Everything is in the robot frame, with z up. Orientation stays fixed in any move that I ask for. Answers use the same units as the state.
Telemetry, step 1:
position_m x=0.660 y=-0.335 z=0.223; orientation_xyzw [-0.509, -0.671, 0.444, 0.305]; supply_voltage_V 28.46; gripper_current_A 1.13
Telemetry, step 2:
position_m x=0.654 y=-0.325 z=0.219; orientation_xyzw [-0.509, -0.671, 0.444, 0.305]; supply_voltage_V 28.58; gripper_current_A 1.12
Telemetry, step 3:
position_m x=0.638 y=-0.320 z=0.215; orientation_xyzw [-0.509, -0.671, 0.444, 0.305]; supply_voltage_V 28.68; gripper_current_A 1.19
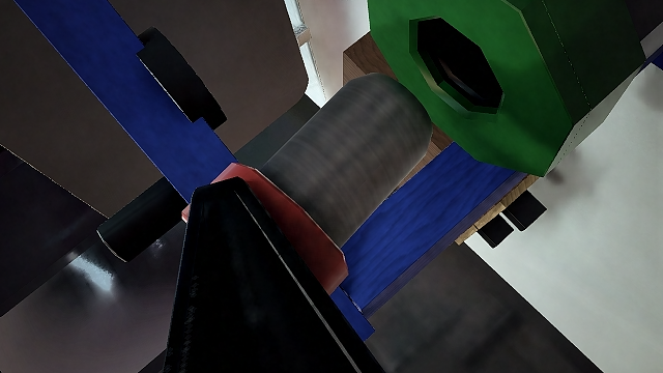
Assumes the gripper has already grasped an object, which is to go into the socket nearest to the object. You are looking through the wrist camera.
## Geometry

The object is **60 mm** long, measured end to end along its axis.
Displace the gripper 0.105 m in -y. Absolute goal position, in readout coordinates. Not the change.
x=0.638 y=-0.425 z=0.215
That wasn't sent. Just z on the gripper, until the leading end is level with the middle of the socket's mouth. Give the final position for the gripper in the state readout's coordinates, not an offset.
x=0.638 y=-0.320 z=0.199
